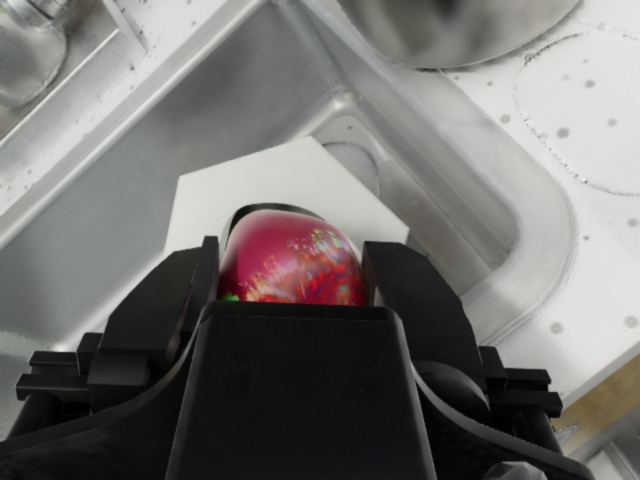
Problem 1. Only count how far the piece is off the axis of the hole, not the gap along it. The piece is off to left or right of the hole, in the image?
Right
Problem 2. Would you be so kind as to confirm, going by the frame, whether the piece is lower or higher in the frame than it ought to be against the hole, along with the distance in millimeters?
Higher, 1.1 mm
